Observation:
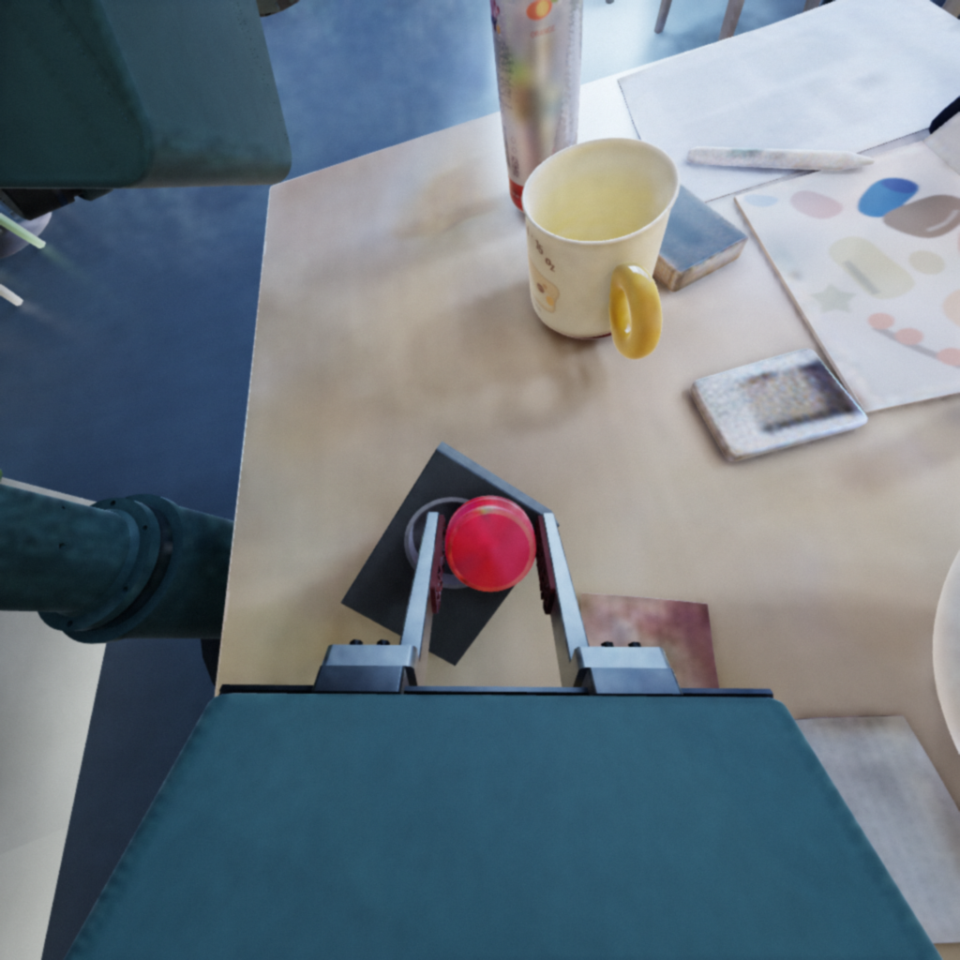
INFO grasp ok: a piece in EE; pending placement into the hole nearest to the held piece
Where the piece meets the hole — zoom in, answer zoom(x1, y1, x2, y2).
zoom(360, 400, 620, 660)
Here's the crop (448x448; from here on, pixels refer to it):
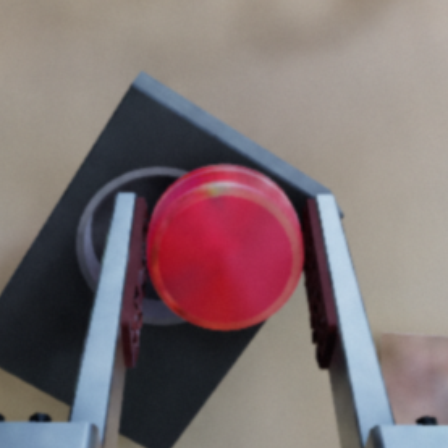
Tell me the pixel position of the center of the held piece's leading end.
(224,237)
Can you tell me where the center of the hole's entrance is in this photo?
(160,248)
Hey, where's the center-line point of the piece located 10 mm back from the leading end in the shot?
(224,250)
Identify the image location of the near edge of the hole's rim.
(165,174)
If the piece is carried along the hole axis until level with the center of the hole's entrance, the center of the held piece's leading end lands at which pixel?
(223,235)
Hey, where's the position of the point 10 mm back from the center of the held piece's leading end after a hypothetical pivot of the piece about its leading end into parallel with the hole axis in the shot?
(224,252)
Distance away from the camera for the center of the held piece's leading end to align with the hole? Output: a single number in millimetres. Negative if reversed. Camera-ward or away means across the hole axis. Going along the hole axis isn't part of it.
5.3
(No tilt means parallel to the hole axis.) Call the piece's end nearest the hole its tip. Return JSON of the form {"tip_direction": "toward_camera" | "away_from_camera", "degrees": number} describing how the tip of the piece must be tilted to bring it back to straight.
{"tip_direction": "toward_camera", "degrees": 3}
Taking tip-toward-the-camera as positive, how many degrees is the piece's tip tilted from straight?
-3 degrees
